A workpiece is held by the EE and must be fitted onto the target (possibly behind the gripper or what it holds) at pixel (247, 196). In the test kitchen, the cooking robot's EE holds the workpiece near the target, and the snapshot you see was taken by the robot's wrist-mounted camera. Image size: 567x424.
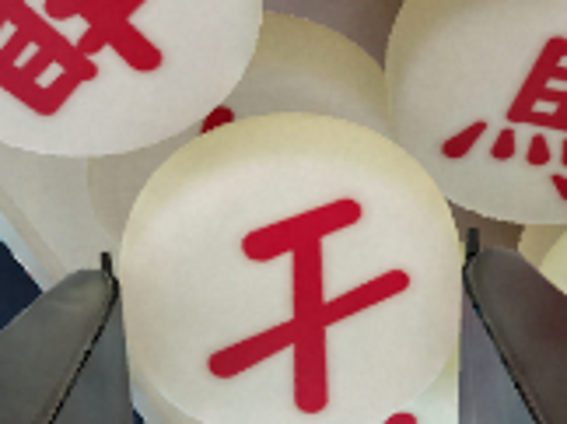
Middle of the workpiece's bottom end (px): x=288, y=249
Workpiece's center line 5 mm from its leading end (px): x=290, y=284
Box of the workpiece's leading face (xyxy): [123, 104, 454, 383]
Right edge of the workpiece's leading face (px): x=455, y=243
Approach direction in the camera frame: [0.02, -0.65, 0.76]
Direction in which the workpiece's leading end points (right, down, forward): [0.03, -0.48, 0.88]
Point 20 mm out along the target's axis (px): x=253, y=380
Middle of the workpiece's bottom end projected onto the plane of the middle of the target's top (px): x=286, y=193
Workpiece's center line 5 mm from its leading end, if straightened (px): x=291, y=294
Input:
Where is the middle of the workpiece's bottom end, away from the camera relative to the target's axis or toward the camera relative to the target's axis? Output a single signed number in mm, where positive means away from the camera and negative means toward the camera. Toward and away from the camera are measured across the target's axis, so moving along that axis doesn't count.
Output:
-0.2
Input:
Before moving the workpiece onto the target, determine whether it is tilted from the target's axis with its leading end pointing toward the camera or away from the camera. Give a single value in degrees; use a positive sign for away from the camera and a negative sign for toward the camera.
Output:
12
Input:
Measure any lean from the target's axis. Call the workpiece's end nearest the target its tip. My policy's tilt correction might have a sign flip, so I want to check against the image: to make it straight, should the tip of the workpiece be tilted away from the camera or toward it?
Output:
The tip should be tilted toward the camera.
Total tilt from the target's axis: 12°
